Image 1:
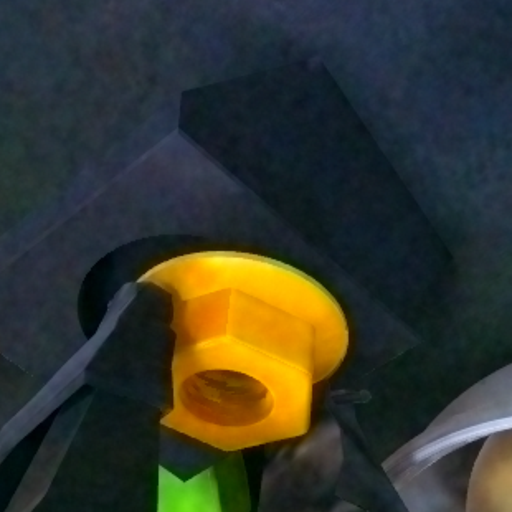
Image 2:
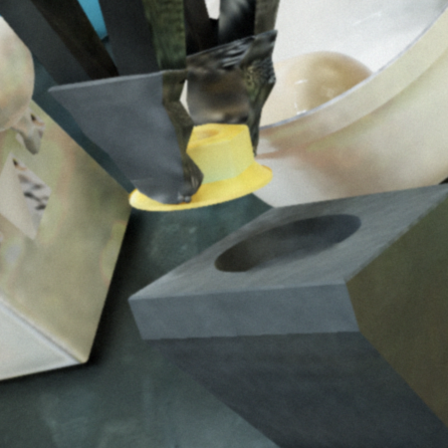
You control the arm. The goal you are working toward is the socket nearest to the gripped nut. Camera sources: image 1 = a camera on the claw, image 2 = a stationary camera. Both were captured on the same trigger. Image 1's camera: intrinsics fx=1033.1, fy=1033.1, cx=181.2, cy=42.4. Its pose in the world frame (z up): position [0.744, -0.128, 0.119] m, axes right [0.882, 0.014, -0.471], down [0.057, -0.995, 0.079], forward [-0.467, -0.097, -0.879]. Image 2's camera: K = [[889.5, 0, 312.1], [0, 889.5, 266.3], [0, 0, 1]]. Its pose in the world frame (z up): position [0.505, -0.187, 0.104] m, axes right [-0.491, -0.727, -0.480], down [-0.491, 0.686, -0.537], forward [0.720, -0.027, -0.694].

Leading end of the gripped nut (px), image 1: (234, 328)
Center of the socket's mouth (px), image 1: (180, 314)
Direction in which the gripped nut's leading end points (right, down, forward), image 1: [0.13, -0.59, 0.79]
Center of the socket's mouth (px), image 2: (287, 241)
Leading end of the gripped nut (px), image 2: (201, 187)
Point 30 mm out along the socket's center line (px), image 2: (250, 119)
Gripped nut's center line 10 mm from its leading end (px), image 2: (193, 146)
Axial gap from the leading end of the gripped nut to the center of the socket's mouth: 17.1 mm
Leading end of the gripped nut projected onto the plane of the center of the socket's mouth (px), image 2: (223, 254)
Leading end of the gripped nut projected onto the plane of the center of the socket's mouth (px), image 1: (235, 252)

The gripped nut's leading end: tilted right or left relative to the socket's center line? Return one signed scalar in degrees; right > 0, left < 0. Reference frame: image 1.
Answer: 5

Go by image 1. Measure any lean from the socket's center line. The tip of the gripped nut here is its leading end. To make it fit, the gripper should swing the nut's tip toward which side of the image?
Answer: Left

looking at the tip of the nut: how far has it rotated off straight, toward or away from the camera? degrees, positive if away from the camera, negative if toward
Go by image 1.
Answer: -6°

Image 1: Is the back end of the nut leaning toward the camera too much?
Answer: No

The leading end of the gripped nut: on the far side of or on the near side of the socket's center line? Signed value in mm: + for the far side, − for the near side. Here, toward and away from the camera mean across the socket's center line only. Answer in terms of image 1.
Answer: -14.9

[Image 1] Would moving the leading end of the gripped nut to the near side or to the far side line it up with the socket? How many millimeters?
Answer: Far side, 14.9 mm

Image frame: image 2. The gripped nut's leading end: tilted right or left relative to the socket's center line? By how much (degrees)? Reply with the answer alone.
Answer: Left, 7°

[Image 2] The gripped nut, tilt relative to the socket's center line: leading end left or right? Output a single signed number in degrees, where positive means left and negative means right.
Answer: 7

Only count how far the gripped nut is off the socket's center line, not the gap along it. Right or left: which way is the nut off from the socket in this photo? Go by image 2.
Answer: It's off to the left.

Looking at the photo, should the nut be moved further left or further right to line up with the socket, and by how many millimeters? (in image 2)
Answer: Further right, 15.6 mm
